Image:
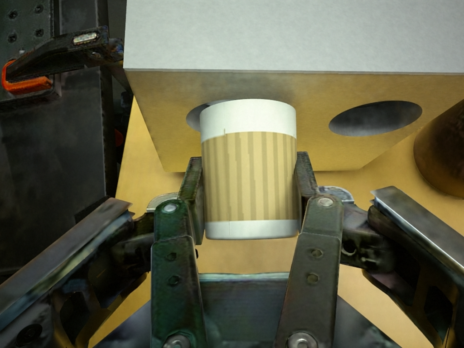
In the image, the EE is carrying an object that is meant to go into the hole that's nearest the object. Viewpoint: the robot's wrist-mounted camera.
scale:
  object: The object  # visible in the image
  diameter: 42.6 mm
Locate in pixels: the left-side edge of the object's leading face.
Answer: [199, 117]
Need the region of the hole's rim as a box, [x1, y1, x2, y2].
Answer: [185, 99, 276, 136]
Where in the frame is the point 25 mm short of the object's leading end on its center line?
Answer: [249, 170]
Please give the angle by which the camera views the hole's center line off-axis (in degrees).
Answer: 66 deg
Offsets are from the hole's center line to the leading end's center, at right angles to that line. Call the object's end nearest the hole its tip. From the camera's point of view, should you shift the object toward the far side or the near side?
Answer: The far side
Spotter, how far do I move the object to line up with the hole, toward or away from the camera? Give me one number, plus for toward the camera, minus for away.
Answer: -14.0 mm
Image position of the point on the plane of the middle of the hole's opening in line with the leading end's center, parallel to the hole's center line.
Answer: [247, 106]
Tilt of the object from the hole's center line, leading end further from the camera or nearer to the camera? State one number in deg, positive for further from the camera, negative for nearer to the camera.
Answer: -7
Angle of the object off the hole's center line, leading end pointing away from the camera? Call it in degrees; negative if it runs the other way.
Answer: -7
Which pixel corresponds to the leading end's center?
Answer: [247, 115]
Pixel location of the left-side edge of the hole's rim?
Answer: [186, 122]
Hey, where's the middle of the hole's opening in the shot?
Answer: [231, 120]
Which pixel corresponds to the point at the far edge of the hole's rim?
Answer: [232, 136]
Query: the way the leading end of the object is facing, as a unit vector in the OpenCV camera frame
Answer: [-0.03, -0.99, 0.14]
